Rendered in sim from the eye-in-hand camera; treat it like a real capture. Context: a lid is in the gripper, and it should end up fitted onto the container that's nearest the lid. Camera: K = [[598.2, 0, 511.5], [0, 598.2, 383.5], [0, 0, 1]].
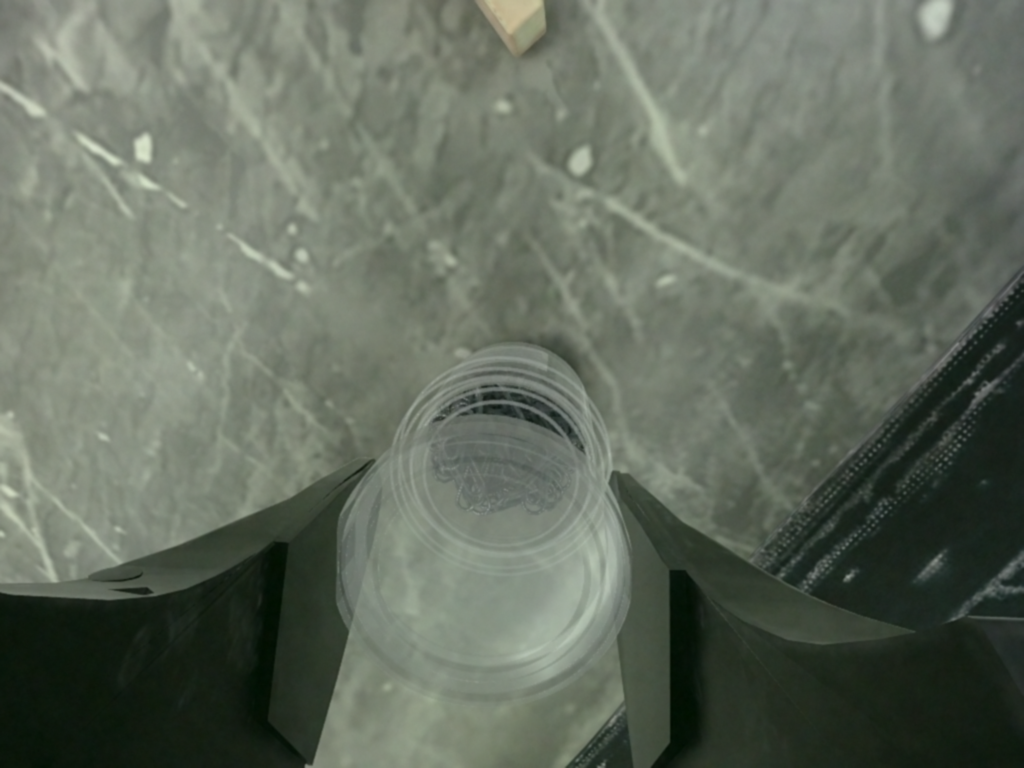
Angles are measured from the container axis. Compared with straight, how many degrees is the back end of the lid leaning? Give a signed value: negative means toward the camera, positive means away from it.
-3.2°

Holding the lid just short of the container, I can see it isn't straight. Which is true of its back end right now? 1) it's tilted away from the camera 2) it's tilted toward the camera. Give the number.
2

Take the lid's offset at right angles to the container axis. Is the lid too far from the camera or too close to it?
Too far from the camera, by 2.1 mm.
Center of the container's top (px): [499, 477]
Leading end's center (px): [485, 548]
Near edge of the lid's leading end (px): [513, 416]
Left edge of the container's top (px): [409, 457]
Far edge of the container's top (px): [482, 557]
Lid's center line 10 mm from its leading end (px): [481, 572]
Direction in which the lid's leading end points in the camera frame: [0.04, -0.21, 0.98]
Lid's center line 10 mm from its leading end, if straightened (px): [479, 574]
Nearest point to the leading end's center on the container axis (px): [486, 539]
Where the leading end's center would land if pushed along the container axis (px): [499, 484]
